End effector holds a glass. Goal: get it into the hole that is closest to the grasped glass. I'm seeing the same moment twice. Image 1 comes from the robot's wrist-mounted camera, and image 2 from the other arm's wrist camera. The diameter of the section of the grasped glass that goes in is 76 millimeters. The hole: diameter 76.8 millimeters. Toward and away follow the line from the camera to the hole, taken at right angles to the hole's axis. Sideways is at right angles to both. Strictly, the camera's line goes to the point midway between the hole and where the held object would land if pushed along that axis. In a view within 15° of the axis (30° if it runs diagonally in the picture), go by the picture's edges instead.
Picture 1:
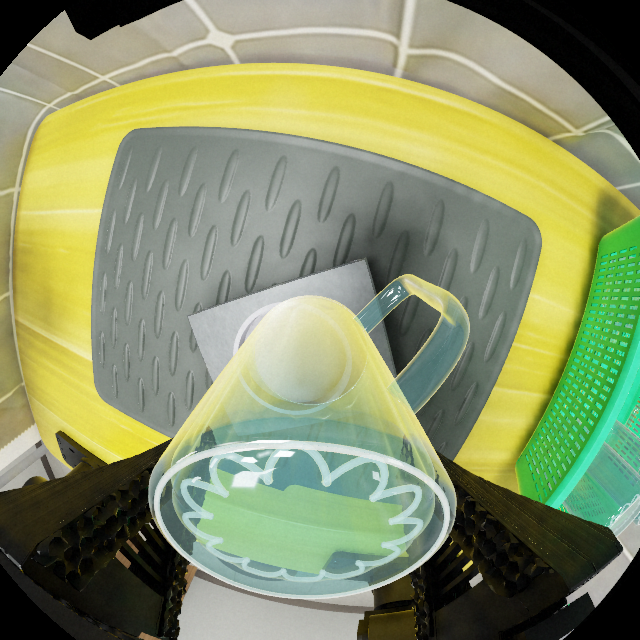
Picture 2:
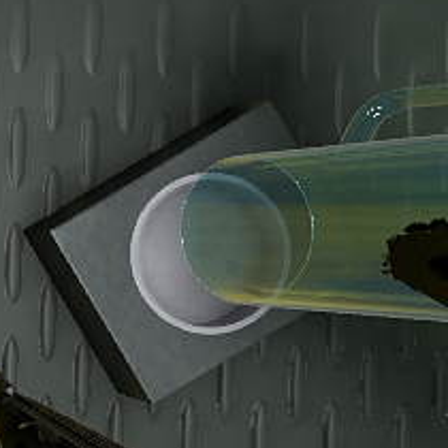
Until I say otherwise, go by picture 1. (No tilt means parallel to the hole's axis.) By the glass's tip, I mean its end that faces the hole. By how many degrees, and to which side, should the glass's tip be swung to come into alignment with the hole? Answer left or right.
5 degrees, right
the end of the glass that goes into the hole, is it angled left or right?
left
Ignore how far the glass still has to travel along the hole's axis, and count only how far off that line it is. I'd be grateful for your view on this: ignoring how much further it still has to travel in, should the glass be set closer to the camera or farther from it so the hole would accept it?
farther
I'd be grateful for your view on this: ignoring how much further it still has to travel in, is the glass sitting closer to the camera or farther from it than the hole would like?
closer
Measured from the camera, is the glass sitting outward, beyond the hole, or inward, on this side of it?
Inward
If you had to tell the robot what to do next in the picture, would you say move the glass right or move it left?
I'd say move it left.
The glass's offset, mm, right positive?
10 mm
